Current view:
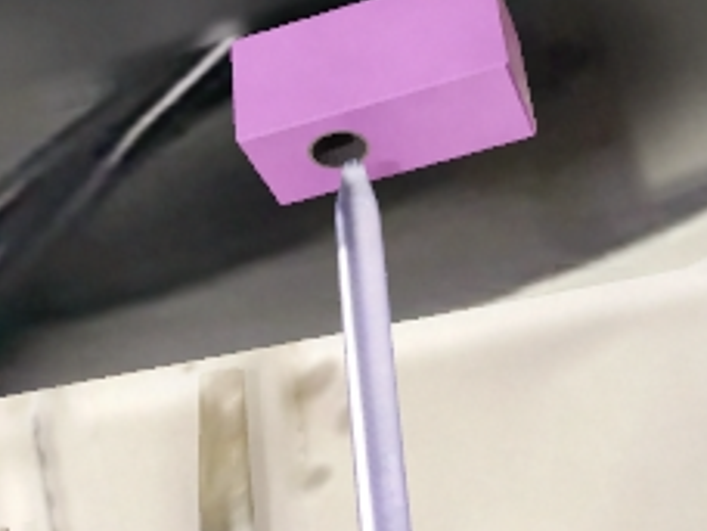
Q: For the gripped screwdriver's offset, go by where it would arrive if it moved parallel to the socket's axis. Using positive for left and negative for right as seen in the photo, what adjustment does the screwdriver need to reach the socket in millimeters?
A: +2 mm

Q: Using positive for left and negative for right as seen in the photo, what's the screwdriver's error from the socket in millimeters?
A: -2 mm

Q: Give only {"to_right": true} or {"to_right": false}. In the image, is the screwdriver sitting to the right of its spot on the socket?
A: {"to_right": true}

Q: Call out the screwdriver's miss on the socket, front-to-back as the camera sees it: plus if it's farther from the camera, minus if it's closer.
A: -2 mm
